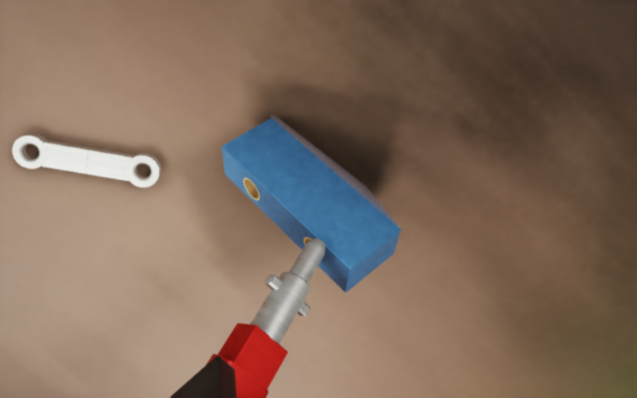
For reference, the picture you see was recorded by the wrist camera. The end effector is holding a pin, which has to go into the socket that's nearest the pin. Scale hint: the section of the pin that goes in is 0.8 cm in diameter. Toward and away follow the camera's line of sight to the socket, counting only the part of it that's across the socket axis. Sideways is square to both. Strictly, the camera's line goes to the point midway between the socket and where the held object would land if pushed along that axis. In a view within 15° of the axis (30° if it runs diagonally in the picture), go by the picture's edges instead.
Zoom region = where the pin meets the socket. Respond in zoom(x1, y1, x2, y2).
zoom(240, 170, 360, 290)
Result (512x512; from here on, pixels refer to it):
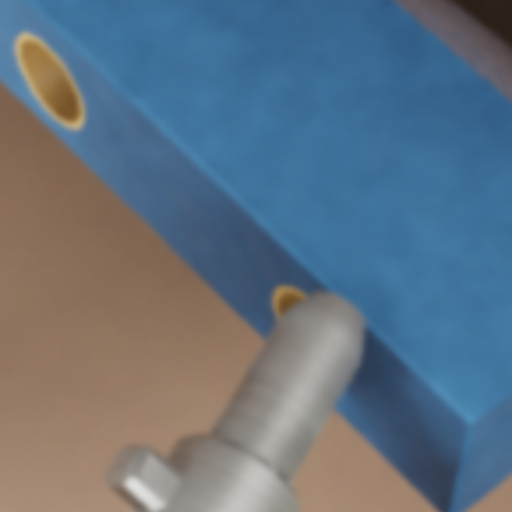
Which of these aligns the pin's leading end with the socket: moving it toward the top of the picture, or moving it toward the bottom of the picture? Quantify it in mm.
down, 1 mm
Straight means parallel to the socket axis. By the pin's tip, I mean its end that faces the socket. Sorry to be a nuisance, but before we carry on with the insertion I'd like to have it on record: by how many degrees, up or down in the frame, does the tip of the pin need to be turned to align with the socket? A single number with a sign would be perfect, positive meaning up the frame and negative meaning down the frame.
-21°
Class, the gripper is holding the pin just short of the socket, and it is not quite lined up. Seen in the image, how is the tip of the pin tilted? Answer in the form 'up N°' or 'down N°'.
up 21°
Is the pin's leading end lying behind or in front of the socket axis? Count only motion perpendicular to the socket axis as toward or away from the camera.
in front
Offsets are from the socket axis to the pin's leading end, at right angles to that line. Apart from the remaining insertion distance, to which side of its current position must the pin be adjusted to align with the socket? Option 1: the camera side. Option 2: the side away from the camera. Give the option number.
2
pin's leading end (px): (338,309)
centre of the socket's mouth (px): (312,336)
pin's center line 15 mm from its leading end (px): (256,447)
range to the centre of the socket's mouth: 21.8 cm
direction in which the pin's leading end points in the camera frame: [0.46, -0.74, 0.49]
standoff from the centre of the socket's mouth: 1 mm
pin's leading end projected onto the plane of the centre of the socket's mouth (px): (347,302)
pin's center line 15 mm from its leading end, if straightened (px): (207,405)
